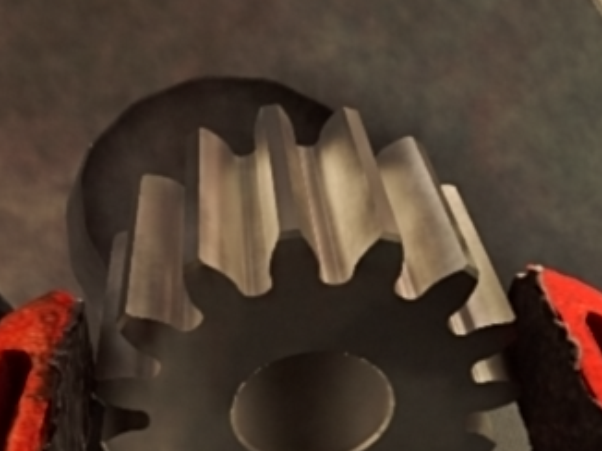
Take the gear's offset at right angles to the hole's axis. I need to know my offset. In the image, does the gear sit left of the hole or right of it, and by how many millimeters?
Right of it, 7.6 mm
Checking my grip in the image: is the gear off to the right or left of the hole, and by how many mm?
Right, 7.6 mm
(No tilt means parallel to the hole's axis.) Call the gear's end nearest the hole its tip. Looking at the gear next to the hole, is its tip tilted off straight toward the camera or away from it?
Its tip is tilted off toward the camera.
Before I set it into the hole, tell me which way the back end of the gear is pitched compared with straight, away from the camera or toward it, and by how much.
Away from the camera by 12.6°
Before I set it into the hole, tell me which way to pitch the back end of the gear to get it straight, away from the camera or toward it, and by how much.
Toward the camera by 12.6°
